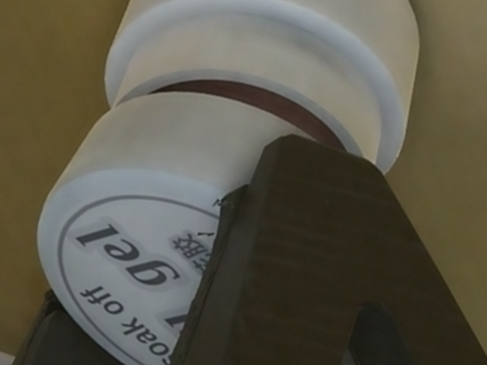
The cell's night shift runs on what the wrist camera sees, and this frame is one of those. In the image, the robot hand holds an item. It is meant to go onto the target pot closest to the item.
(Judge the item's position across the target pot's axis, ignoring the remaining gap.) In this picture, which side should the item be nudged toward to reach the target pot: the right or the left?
It should be nudged toward the left.

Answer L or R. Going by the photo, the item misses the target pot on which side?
R

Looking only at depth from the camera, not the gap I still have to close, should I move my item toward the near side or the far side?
Toward the far side.

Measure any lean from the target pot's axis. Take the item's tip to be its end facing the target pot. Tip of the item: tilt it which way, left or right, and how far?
9° to the left

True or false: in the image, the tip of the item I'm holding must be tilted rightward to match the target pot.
False

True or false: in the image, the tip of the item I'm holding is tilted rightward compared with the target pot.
True
